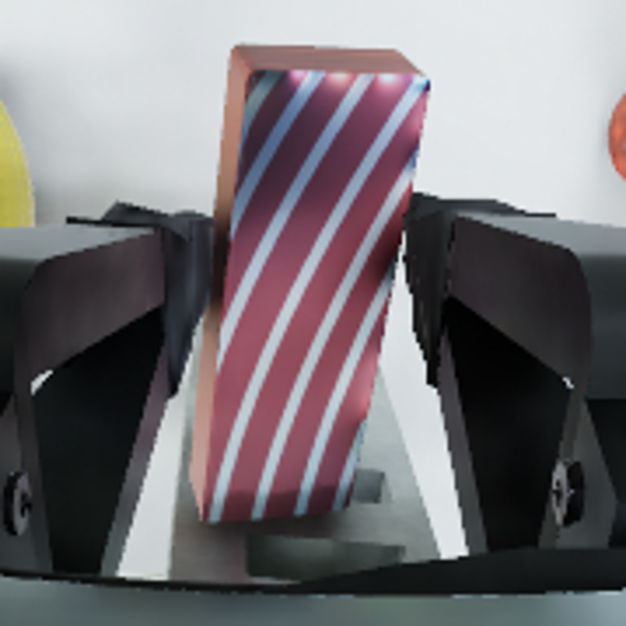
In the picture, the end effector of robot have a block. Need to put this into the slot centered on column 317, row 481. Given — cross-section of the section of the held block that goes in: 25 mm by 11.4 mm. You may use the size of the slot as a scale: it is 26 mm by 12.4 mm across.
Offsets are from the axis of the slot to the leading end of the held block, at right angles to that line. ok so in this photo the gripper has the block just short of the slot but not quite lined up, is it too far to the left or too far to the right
too far to the left
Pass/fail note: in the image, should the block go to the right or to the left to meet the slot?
To the right
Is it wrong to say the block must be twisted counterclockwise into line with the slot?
Yes
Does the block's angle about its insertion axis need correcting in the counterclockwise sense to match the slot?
No.
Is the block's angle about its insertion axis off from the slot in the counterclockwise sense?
Yes.
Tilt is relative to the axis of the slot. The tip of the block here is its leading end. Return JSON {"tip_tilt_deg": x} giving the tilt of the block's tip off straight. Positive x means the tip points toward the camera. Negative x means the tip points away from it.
{"tip_tilt_deg": -12}
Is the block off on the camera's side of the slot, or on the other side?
the camera's side
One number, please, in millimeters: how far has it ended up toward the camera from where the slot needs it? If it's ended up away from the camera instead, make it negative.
+11.9 mm
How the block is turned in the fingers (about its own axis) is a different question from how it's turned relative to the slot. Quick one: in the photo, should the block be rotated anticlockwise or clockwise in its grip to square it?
It should be rotated clockwise in its grip.
